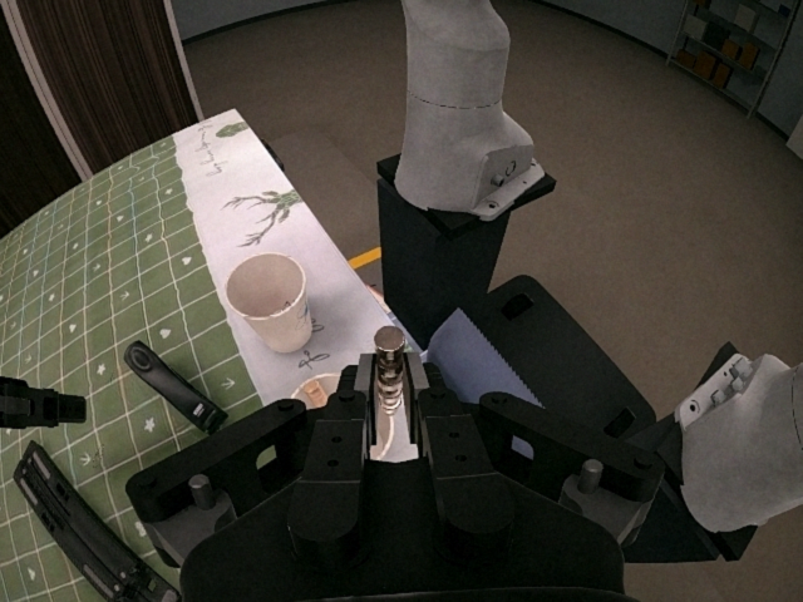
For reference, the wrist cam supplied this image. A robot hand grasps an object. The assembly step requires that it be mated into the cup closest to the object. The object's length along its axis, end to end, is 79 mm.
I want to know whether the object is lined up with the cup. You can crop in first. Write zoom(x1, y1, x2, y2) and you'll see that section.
zoom(250, 240, 570, 560)
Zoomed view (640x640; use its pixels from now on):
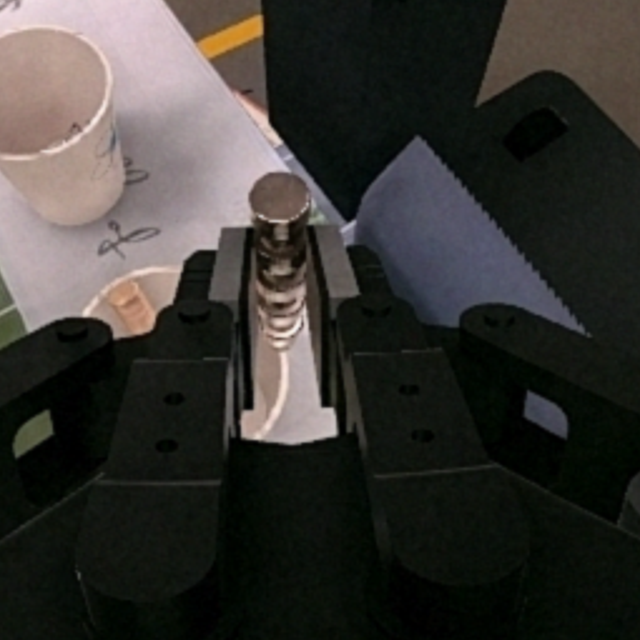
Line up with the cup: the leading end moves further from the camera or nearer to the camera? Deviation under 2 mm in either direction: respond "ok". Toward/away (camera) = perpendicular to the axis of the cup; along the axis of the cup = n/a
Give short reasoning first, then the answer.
Leading end at [281, 338], cup at [174, 364]
Gap along the axis ≈ 48.2 mm
Pushed straight in, it lands at [285, 383]
Its miss has a component of 50.5 px nearer to the camera
Scale that way ≈ 2.8 px/mm
Offset = 50.5 / 2.8 = 18.0 mm
Answer: further
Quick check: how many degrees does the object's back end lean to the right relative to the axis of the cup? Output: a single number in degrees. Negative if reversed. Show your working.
Leading end at [281, 338]
50 mm back along its center line: [280, 263]
If it were straight, that would be at [276, 267]
The difference has a component of 5.6 px to the right
At about 4.57 px/mm, that's 5.6 / 4.57 = 1.2 mm
Its back end leans asin(1.2 / 50) = 1° that way, so its leading end points to the left
Answer: 1
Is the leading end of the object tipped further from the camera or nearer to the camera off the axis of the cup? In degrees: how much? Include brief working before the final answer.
If it were straight, the object would be seen about 18° from end-on
It's seen about 19° from end-on
Its back end leans 19 - 18 = 1° further from the camera, so its leading end points nearer to the camera
Answer: nearer, 1 deg
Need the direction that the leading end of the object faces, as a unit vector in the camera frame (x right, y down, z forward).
[-0.02, 0.59, 0.81]
